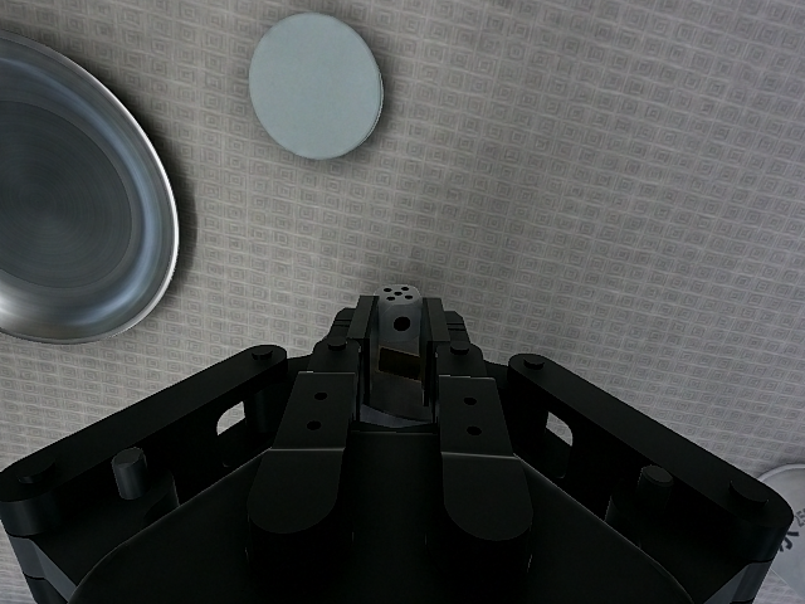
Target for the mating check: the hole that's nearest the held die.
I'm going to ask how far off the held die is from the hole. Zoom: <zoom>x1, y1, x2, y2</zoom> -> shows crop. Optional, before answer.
<zoom>300, 240, 460, 400</zoom>
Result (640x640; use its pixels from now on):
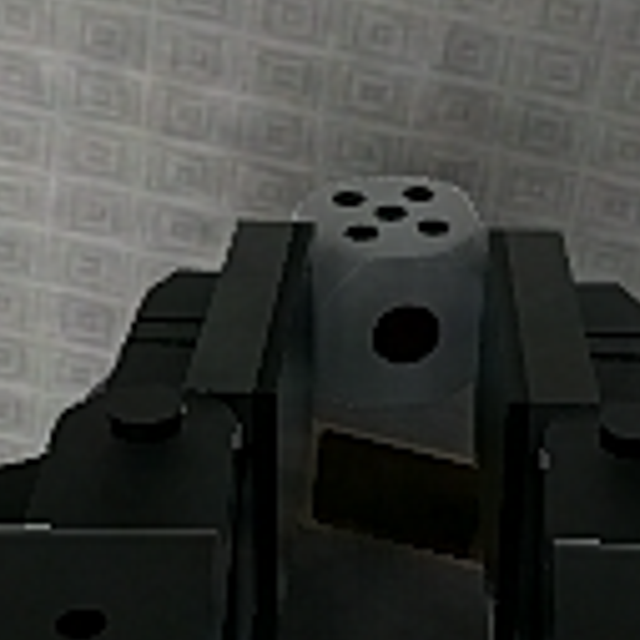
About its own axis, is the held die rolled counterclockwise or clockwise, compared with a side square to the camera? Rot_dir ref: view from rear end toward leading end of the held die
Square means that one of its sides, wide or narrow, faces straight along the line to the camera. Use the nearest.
counterclockwise
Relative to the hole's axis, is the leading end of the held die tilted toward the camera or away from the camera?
away
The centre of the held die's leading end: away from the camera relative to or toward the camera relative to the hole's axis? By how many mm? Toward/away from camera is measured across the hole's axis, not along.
away, 1 mm
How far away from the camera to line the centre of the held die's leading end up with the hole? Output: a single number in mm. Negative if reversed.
-1
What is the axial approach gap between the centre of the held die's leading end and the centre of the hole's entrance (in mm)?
12 mm
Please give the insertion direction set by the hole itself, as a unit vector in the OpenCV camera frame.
[-0.27, 0.89, 0.37]
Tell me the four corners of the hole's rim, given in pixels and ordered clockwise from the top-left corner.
(320, 427), (496, 471), (504, 569), (310, 521)
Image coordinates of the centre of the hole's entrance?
(408, 495)
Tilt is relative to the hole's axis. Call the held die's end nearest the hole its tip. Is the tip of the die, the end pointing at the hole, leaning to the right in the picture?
Yes
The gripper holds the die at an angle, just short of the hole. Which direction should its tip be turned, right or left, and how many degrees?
Left, 13 degrees
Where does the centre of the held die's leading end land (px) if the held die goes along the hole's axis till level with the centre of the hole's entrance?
(354, 469)
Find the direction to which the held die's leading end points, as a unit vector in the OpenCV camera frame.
[-0.02, 0.87, 0.49]
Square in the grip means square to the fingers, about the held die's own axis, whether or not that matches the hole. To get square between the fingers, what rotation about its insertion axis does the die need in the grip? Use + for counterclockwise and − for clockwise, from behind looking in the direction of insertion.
-13°
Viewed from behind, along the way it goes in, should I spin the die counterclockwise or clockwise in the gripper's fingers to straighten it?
clockwise
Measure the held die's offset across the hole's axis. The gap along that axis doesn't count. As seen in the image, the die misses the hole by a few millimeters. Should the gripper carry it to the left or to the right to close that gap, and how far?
To the right, 6 mm
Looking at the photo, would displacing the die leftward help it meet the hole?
No
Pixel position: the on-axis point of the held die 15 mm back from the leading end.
(390, 226)
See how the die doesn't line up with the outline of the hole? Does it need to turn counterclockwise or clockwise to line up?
clockwise
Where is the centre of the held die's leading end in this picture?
(387, 364)
